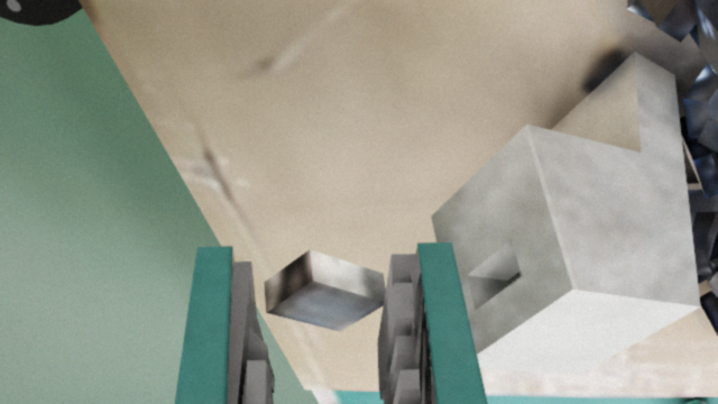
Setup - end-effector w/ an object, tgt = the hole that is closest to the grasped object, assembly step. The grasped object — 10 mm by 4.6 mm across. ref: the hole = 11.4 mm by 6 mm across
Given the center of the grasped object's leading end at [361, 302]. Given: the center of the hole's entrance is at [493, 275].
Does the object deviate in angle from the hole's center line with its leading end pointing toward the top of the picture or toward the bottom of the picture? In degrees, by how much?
down, 7.9 degrees

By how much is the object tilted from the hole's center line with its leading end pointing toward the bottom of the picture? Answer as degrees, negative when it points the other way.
7.9

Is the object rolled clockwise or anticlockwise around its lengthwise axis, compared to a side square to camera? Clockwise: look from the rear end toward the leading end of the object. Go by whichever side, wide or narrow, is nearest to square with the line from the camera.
anticlockwise

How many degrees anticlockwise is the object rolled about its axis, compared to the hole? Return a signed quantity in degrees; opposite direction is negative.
0.9

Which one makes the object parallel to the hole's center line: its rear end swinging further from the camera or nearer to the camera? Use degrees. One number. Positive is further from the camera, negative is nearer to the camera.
11.1

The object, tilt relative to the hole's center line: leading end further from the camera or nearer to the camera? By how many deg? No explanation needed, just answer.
further, 11.1 degrees

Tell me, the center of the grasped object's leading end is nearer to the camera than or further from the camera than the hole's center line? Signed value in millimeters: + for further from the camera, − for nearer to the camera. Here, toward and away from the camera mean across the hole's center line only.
4

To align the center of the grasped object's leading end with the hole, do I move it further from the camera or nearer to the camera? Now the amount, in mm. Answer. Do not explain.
nearer, 4 mm

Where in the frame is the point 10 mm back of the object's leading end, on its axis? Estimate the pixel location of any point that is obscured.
[305, 286]

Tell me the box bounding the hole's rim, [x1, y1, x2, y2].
[467, 238, 521, 310]

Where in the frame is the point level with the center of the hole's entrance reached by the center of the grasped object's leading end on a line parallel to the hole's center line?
[470, 314]

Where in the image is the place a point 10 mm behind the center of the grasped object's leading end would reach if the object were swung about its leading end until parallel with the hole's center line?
[296, 295]
